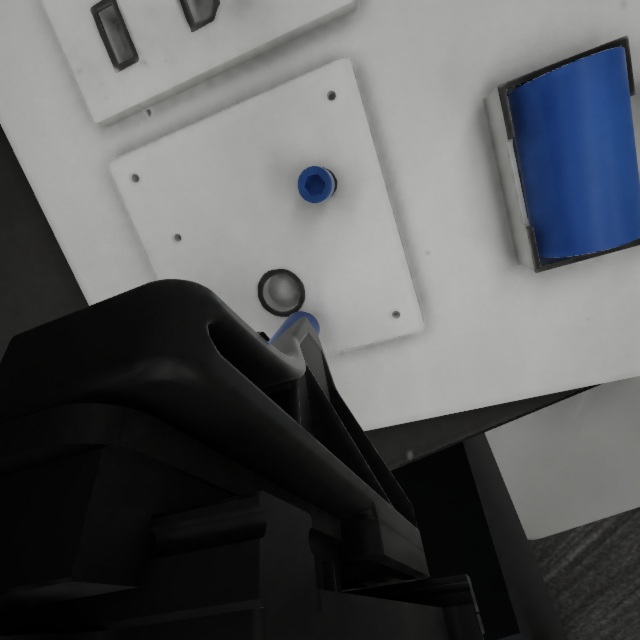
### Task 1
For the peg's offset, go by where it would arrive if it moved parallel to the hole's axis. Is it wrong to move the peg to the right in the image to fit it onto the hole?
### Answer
Yes
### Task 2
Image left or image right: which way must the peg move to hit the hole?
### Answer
Image left
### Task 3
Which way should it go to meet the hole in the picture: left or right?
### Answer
Left
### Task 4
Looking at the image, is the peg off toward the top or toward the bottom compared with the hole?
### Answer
It's off toward the bottom of the image.
